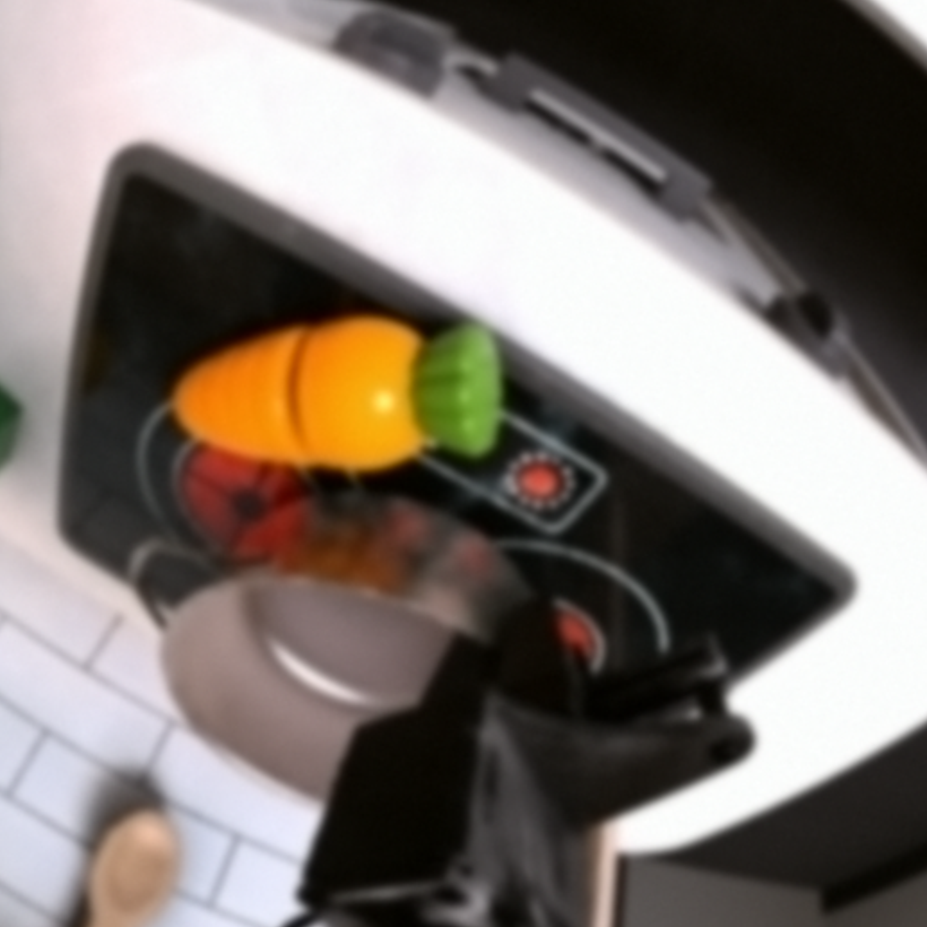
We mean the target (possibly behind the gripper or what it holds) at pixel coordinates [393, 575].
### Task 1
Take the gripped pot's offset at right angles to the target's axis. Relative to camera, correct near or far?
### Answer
Near
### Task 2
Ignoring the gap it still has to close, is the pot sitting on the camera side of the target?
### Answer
No
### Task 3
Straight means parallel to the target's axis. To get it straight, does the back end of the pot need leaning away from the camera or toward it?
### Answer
Away from the camera
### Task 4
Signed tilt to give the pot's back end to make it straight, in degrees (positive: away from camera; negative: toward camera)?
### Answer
+5.0°
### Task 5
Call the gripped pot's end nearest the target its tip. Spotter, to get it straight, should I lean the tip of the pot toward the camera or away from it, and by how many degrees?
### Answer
Toward the camera, 5.0°
